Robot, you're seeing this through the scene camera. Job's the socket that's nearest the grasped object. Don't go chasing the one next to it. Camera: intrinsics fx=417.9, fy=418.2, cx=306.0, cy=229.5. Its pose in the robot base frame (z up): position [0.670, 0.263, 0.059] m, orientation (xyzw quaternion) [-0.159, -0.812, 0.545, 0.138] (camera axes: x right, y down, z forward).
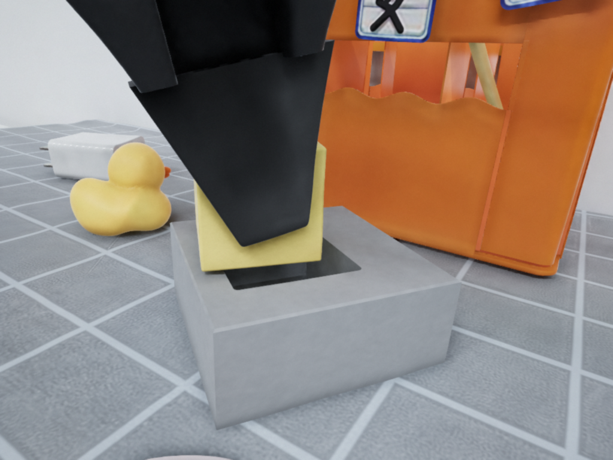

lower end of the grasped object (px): (254, 242)
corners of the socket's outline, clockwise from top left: (204, 236), (309, 225), (363, 269), (234, 291)
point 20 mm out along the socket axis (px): (280, 193)
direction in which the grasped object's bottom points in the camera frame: [-0.04, 0.91, 0.40]
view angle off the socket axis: 65°
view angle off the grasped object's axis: 64°
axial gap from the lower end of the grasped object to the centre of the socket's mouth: 3 mm
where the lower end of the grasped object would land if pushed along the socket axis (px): (254, 249)
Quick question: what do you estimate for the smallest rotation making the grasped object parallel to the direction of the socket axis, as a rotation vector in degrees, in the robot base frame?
[2, -1, 0]
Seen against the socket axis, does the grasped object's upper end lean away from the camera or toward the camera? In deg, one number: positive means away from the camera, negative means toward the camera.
-2
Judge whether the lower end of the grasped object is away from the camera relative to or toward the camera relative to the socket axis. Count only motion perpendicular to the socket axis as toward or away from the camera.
away
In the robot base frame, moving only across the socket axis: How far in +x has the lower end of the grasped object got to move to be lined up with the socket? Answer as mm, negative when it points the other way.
-7
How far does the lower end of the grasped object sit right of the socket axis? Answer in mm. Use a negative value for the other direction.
-8
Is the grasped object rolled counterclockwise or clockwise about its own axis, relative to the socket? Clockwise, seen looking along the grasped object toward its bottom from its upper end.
clockwise
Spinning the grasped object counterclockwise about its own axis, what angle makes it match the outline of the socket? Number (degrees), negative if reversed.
8
